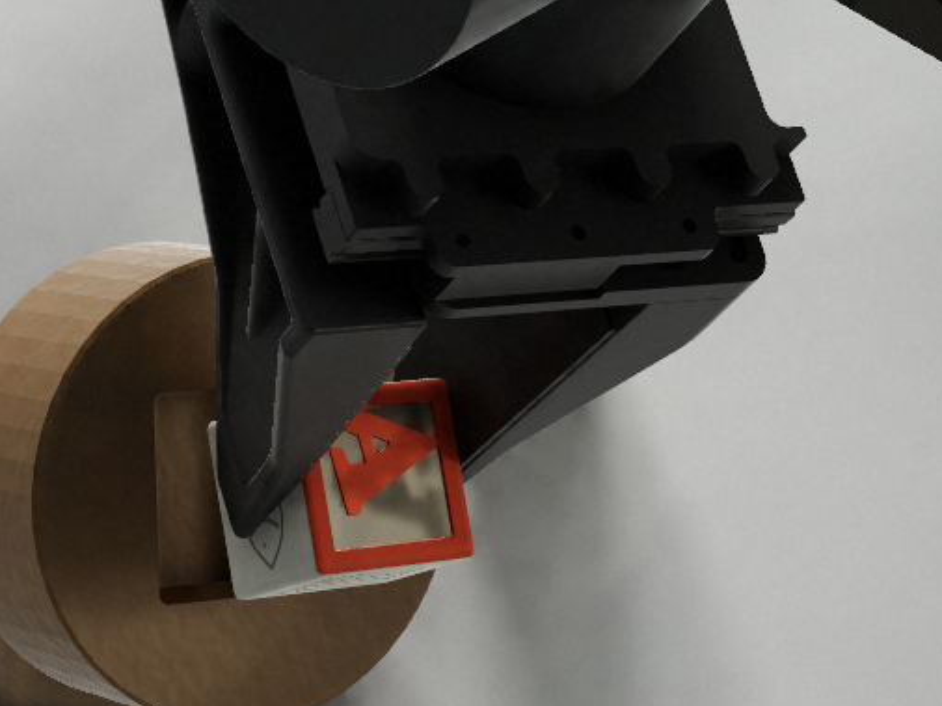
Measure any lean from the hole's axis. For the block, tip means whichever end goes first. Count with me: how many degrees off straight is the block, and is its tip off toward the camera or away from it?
4 degrees, away from the camera.
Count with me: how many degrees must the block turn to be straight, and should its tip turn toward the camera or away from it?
4 degrees, toward the camera.
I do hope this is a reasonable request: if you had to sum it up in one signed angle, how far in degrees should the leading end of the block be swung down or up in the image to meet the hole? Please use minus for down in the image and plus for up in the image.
+14°
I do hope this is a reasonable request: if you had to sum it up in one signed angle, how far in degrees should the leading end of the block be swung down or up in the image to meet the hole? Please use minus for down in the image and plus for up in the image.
+14°
